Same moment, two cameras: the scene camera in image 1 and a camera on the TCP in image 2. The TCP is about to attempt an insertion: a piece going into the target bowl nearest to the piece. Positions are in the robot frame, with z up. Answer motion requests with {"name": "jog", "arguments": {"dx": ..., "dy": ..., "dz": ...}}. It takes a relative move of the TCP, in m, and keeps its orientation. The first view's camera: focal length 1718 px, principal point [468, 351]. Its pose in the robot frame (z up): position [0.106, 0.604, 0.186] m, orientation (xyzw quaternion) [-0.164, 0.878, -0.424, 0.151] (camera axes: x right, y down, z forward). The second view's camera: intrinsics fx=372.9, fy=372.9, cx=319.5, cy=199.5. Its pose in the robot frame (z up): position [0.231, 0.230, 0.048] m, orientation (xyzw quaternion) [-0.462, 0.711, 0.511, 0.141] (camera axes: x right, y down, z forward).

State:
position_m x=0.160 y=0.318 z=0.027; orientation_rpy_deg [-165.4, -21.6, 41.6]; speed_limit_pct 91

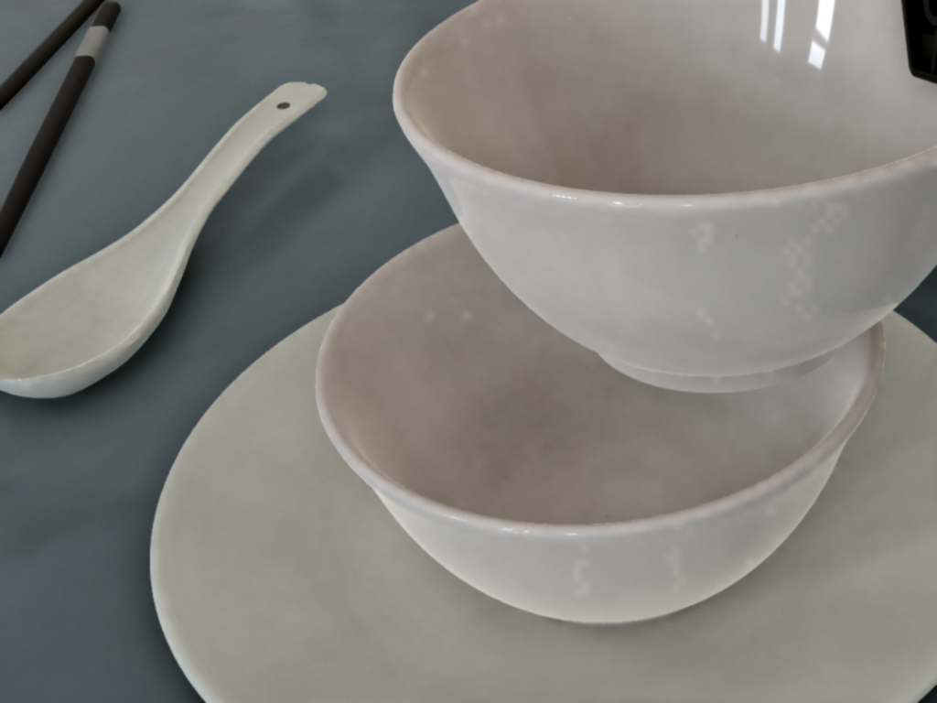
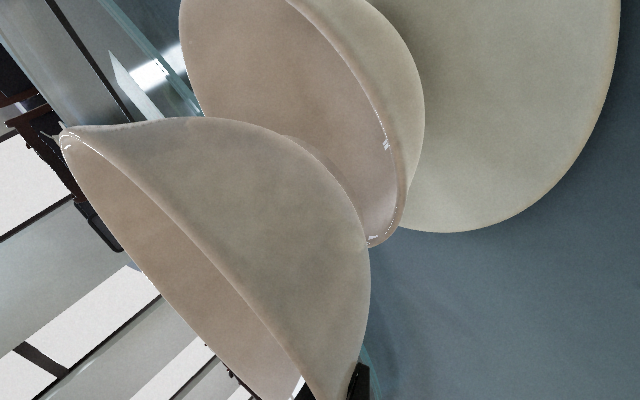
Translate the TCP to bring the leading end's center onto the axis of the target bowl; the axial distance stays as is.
{"name": "jog", "arguments": {"dx": 0.024, "dy": 0.005, "dz": 0.000}}
